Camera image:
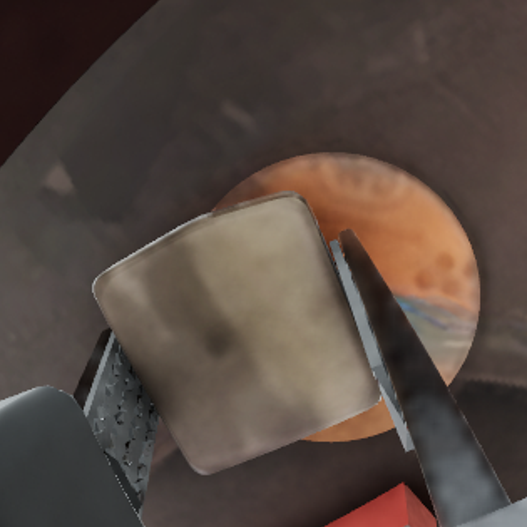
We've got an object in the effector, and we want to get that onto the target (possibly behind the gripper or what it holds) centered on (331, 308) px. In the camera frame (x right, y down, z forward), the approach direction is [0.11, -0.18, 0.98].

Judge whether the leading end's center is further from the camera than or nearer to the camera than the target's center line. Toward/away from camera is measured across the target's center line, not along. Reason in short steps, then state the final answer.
Leading end at [242, 328], target at [331, 308]
Gap along the axis ≈ 17.9 mm
Pushed straight on, it lands at [250, 310]
Its miss has a component of 17.4 px further from the camera
Scale that way ≈ 3.22 px/mm
Offset = 17.4 / 3.22 = 5.4 mm
So: Further
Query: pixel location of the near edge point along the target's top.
[361, 153]
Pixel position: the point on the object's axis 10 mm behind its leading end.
[236, 340]
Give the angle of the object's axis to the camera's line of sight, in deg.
20
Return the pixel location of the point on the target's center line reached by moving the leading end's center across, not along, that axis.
[333, 326]
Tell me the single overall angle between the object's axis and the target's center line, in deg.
0
